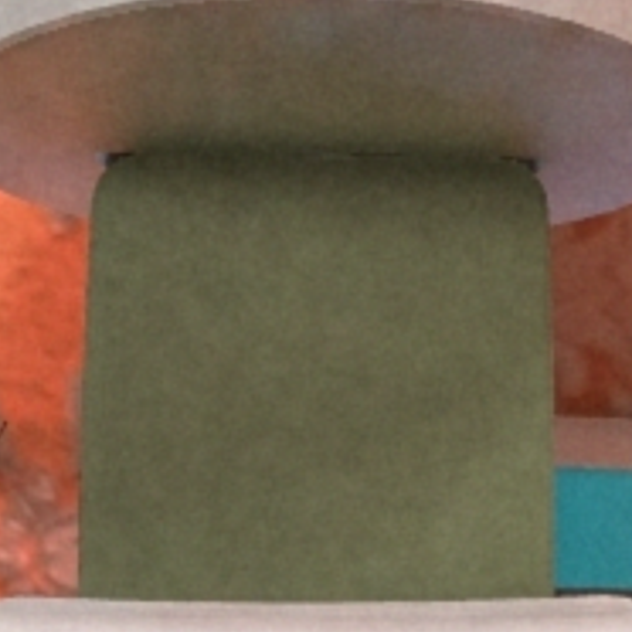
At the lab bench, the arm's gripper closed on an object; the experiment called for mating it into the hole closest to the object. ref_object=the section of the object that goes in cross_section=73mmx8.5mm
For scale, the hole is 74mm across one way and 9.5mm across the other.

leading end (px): (320, 158)
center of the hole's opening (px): (321, 161)
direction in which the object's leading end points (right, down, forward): [0.01, -0.98, 0.17]
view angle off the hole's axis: 73°
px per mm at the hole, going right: 6.1
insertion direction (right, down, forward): [0.01, -0.99, 0.16]
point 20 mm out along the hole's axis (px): (319, 282)
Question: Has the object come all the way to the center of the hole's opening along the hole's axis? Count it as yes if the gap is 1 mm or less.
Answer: yes
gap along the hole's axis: 0.2 mm
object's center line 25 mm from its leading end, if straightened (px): (318, 312)
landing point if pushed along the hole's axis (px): (320, 156)
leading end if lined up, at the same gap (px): (320, 163)
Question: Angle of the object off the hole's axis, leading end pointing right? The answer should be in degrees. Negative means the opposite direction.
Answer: 0
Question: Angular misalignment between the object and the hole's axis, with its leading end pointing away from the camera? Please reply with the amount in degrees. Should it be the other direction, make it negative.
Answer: 1
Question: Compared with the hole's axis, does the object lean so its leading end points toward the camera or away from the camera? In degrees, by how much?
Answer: 1° away
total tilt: 1°
